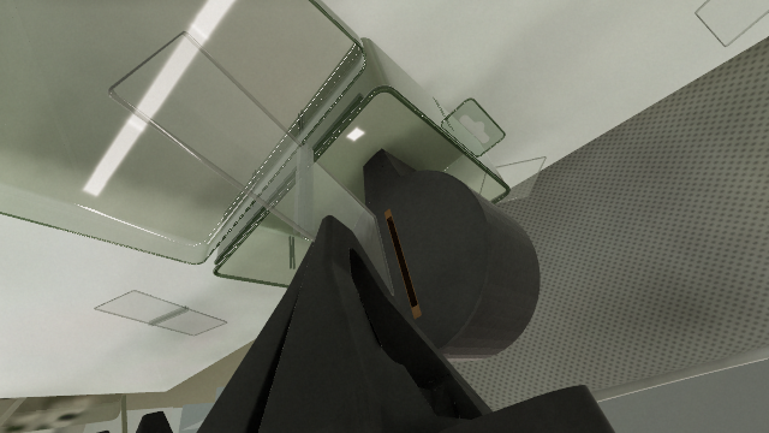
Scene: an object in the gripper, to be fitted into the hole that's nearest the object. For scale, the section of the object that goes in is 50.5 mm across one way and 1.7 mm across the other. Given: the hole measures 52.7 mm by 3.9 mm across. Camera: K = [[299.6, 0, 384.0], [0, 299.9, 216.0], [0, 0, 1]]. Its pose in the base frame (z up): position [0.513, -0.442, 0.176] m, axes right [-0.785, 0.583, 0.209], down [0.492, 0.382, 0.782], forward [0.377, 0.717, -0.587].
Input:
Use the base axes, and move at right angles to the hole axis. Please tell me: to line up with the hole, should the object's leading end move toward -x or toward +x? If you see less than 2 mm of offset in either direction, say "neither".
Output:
neither
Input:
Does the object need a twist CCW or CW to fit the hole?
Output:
It needs a 4.2° twist CW.
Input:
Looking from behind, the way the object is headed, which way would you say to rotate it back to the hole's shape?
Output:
Clockwise.
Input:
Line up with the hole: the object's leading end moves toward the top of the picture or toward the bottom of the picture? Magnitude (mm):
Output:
Up, 0.1 mm
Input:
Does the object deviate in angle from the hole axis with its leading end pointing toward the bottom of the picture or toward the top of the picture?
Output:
Down
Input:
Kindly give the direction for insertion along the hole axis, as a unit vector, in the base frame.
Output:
[-0.16, 0.99, 0.00]
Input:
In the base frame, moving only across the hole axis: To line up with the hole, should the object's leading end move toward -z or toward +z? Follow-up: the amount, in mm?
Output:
+z, 0.1 mm
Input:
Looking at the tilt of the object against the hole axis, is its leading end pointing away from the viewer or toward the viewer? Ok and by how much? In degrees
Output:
Away, 4.5°
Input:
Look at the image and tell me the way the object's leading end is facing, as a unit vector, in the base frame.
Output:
[0.09, 0.98, 0.16]
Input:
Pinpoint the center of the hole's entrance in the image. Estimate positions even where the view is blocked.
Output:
x=400, y=257
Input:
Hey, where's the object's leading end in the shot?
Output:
x=383, y=252
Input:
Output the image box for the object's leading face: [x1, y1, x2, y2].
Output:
[373, 216, 395, 297]
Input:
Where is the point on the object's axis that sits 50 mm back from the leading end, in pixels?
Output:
x=312, y=190
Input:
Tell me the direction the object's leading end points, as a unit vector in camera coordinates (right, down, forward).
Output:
[0.54, 0.54, 0.65]
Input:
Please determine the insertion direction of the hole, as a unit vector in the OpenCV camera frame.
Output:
[0.70, 0.30, 0.65]
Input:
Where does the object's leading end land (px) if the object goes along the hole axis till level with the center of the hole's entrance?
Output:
x=400, y=257
